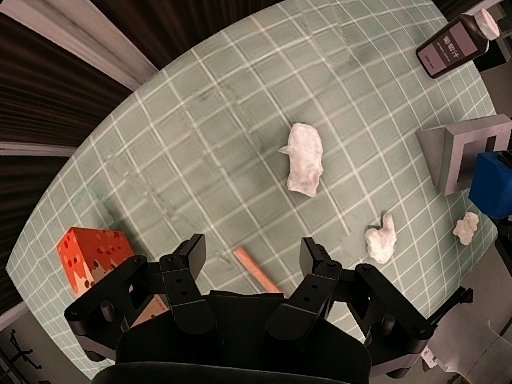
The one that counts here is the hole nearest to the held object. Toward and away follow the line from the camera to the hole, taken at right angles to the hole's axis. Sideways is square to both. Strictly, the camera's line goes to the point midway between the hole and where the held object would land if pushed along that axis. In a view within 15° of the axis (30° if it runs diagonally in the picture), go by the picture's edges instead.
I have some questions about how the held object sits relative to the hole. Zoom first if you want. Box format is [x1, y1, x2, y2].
[392, 100, 512, 220]
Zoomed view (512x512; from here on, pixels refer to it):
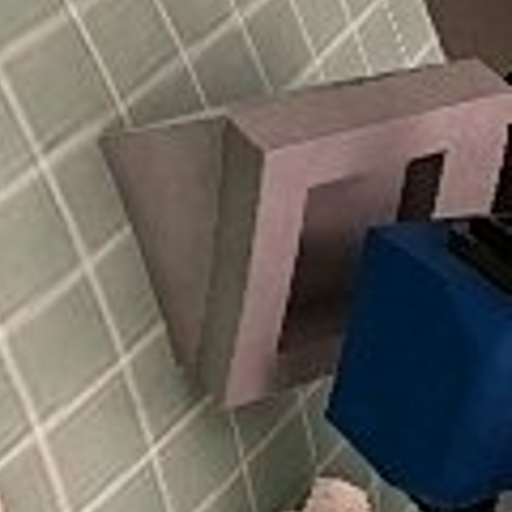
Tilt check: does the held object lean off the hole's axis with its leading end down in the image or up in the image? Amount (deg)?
Down, 11.0°
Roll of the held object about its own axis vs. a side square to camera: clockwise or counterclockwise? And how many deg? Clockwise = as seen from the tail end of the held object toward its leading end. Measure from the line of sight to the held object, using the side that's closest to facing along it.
Counterclockwise, 27.1°
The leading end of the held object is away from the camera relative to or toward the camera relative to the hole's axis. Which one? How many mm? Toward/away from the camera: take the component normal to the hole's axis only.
Hard to tell from this view: probably between 9.0 mm toward and 3.0 mm away. A closer look or another angle would help.
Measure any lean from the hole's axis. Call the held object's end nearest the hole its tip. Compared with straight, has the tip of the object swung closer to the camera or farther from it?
farther
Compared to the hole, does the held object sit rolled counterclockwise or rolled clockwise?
Clockwise
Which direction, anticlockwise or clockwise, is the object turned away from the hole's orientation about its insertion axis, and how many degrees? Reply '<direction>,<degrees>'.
clockwise,9.6
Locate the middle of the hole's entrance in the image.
(363, 255)
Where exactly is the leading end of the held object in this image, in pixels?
(408, 316)
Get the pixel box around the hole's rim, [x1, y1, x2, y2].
[274, 149, 447, 355]
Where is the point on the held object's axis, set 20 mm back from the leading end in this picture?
(447, 348)
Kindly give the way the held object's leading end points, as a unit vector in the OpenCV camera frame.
[0.13, -0.51, 0.85]
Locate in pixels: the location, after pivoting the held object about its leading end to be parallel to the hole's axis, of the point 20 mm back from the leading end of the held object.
(442, 360)
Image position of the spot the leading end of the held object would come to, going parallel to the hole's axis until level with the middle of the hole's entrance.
(358, 255)
